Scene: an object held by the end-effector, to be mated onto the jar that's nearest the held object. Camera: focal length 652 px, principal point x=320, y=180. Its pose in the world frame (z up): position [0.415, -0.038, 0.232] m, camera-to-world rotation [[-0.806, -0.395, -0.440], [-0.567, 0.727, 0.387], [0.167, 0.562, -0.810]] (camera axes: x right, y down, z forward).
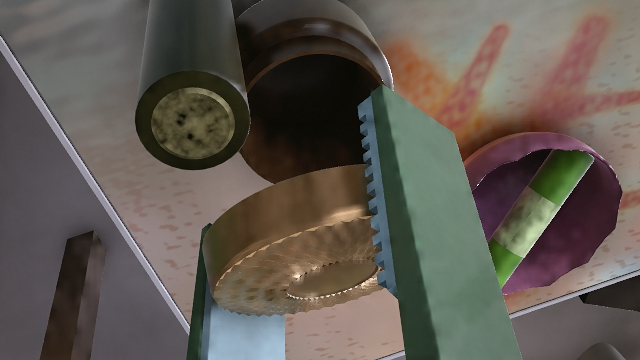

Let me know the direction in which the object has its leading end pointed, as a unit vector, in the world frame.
[0.34, -0.30, -0.89]

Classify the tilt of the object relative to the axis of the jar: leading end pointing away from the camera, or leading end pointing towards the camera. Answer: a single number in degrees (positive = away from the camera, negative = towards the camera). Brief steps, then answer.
Leading end at x=318, y=225
10 mm back along its center line: x=329, y=264
If it were straight, that would be at x=325, y=253
The difference has a component of 15.0 px away from the camera
At about 3.28 px/mm, that's 15.0 / 3.28 = 4.6 mm
Its rear end leans asin(4.6 / 10) = 27° that way, so its leading end points towards the camera
So: -27

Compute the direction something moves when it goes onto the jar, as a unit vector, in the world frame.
[0.00, 0.00, -1.00]

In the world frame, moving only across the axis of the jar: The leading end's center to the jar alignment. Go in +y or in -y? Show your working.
Move right ≈ 6.5 mm, along [-0.66, -0.75, 0.00]
Move away from the camera ≈ -0.3 mm, along [-0.75, 0.66, 0.00]
y: 6.5 × -0.75 + -0.3 × 0.66 = -5.1 mm
So: -y

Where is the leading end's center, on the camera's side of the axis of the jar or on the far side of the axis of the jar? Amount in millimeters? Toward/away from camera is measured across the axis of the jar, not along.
0.3 mm to the far side

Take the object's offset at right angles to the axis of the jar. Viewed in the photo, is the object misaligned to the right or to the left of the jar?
Left

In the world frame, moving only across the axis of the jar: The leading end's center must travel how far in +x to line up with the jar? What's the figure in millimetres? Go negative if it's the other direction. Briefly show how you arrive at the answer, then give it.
Move right ≈ 6.5 mm, along [-0.66, -0.75, 0.00]
Move away from the camera ≈ -0.3 mm, along [-0.75, 0.66, 0.00]
x: 6.5 × -0.66 + -0.3 × -0.75 = -4.1 mm
So: -4.1

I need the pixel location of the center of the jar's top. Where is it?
x=314, y=124

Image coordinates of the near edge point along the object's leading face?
x=300, y=174

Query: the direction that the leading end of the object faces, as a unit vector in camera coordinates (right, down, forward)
[-0.25, -0.86, 0.45]

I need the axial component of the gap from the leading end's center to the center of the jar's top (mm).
43.8

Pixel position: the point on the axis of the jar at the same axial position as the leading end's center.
x=344, y=216

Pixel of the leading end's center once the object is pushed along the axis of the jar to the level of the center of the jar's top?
x=293, y=132
